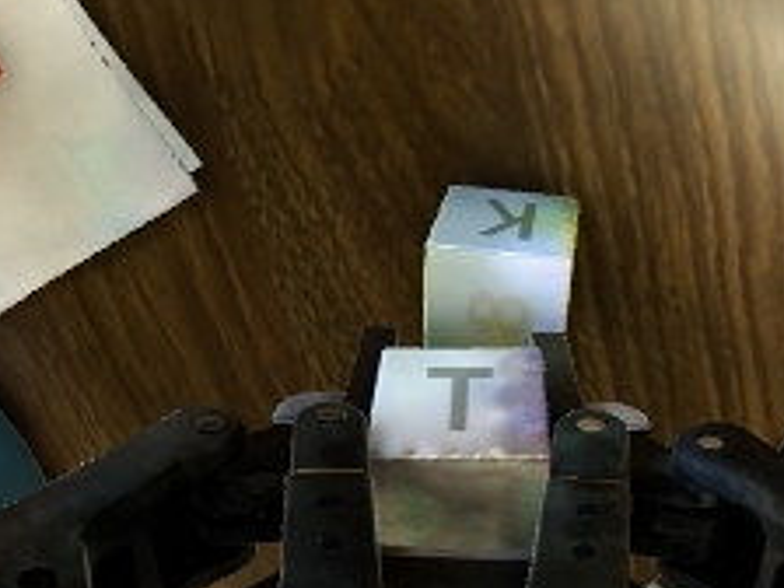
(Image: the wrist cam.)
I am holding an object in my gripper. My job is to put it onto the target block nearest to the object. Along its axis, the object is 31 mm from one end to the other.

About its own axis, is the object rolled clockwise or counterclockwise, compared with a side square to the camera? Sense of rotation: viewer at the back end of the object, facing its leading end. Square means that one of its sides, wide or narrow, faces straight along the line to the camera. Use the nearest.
Counterclockwise
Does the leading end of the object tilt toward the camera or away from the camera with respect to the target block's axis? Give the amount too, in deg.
3 deg away
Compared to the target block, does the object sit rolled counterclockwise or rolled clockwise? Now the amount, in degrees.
3 deg counterclockwise
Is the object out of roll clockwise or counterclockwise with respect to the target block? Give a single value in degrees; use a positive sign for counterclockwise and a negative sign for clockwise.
3
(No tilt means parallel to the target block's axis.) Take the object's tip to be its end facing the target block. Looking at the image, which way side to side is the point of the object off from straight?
Left
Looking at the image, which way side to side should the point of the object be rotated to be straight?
Right
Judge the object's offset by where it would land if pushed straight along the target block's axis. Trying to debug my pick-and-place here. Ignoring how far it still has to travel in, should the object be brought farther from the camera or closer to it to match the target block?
Closer
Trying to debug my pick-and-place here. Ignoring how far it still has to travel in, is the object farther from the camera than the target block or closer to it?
Farther
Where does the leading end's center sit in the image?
(463, 407)
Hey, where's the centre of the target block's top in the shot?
(494, 313)
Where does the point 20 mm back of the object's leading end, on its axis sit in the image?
(459, 478)
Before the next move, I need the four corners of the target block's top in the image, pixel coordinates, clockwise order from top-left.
(423, 243), (572, 259), (560, 377), (422, 360)
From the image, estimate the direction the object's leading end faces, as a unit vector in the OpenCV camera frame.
[0.03, -0.33, 0.95]
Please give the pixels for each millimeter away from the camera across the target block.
4.0
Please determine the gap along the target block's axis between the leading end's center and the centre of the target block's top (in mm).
19.8
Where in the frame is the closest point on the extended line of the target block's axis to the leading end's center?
(479, 372)
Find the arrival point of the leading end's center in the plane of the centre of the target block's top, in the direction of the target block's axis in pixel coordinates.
(478, 348)
